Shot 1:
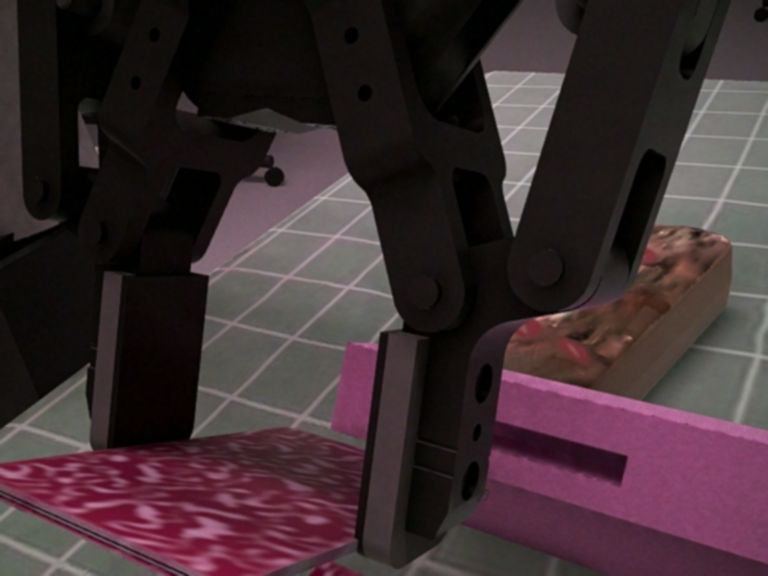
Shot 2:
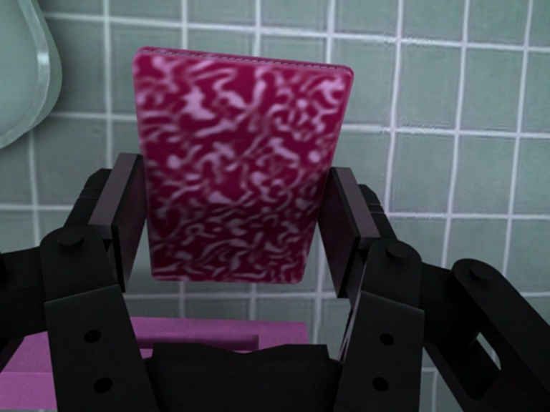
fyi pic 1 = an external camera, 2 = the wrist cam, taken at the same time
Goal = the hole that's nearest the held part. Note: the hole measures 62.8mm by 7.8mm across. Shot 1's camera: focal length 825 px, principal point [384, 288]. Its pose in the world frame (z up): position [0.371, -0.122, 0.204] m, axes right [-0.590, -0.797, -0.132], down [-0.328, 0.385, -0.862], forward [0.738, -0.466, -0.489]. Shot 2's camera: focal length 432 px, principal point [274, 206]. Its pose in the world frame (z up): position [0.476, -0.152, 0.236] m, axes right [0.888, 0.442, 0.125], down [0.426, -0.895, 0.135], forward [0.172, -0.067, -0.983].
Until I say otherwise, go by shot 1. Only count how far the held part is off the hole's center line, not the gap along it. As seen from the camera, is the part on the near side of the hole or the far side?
far
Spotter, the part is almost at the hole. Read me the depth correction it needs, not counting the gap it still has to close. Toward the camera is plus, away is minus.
+17.4 mm
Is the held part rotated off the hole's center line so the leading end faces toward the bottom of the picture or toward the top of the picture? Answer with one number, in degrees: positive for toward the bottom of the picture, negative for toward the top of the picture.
-1
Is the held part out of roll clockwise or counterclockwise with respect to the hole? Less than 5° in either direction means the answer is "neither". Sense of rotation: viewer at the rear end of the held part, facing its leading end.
neither
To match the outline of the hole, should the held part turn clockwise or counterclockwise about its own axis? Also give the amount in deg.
0°
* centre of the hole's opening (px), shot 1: [504, 438]
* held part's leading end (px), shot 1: [383, 459]
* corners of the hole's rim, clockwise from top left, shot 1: [403, 395], [627, 455], [621, 487], [398, 423]
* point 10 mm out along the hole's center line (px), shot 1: [488, 441]
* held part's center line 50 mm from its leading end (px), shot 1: [246, 489]
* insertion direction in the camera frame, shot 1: [0.51, 0.09, 0.86]
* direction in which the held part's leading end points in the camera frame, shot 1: [0.50, 0.07, 0.86]
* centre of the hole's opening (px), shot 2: [184, 341]
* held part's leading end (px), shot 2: [228, 280]
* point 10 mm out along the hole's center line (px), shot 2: [184, 327]
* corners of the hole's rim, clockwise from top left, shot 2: [108, 331], [258, 334], [259, 351], [104, 348]
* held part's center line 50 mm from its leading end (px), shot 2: [237, 177]
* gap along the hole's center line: 32.4 mm
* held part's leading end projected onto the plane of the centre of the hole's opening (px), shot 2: [223, 327]
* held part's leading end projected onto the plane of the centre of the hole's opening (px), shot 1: [444, 448]
